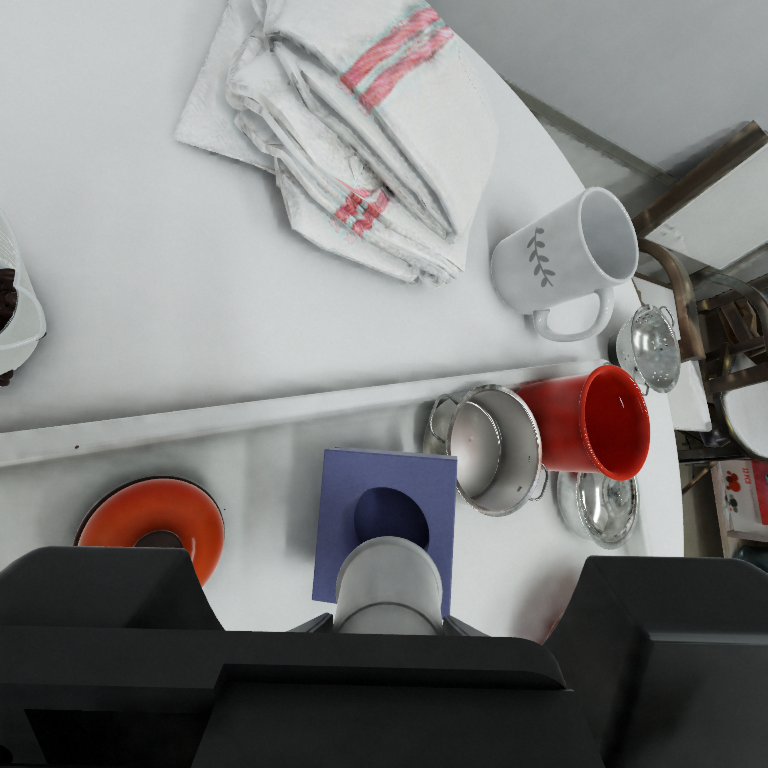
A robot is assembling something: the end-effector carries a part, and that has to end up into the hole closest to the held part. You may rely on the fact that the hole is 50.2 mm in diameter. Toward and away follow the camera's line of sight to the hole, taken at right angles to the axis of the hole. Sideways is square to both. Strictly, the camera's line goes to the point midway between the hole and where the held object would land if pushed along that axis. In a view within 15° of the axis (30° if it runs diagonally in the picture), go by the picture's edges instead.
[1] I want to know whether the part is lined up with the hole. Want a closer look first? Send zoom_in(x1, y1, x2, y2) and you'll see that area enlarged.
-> zoom_in(210, 420, 460, 670)
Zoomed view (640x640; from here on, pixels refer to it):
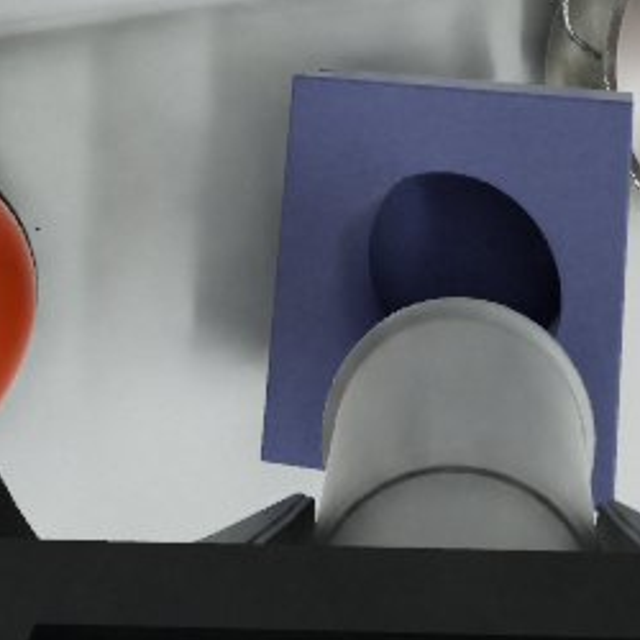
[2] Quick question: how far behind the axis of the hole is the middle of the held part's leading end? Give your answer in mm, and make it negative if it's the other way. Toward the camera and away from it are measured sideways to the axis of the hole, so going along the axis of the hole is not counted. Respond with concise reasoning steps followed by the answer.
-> Leading end at (458, 432), hole at (441, 294)
Gap along the axis ≈ 37.4 mm
Pushed straight in, it lands at (486, 365)
Its miss has a component of 34.6 px away from the viewer
Scale that way ≈ 4.85 px/mm
Offset = 34.6 / 4.85 = 7.1 mm
=> 7.1
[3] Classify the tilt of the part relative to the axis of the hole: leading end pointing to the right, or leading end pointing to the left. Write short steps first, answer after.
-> Leading end at (458, 432)
30 mm back along its center line: (456, 527)
If it were straight, that would be at (425, 509)
The difference has a component of 36.1 px to the right
At about 7.31 px/mm, that's 36.1 / 7.31 = 4.9 mm
Its rear end leans asin(4.9 / 30) = 9° that way, so its leading end points to the left
=> left
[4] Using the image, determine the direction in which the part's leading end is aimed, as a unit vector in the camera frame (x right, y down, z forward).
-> [0.02, 0.05, 1.00]
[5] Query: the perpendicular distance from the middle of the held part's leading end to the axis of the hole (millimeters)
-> 16.7
